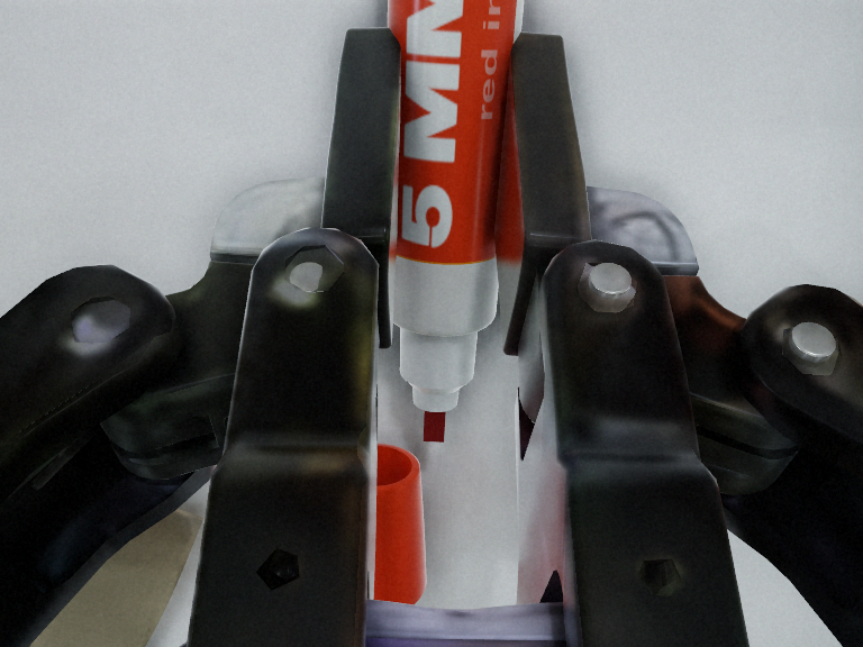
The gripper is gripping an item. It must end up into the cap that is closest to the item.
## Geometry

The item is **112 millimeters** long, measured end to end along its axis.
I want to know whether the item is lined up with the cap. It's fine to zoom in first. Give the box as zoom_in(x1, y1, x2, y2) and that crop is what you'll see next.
zoom_in(310, 260, 600, 550)
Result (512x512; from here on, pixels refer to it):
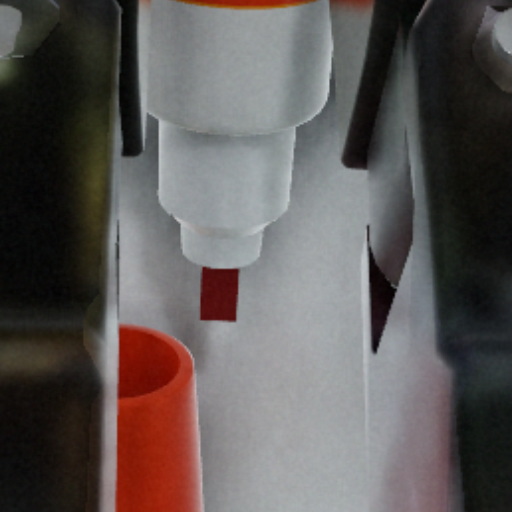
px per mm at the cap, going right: 11.0
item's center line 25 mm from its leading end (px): [231, 46]
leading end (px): [218, 312]
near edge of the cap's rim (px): [110, 399]
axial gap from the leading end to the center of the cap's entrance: 7.0 mm
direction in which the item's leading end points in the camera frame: [-0.04, 0.92, 0.39]
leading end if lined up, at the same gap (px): [114, 295]
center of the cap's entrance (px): [113, 362]
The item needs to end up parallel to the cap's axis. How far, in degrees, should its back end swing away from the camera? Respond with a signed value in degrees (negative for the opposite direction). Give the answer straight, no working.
0
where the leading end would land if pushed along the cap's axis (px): [215, 379]
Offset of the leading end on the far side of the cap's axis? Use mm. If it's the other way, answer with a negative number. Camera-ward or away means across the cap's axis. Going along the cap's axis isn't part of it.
-2.5
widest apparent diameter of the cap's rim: 132 px
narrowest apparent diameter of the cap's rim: 70 px
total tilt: 1°
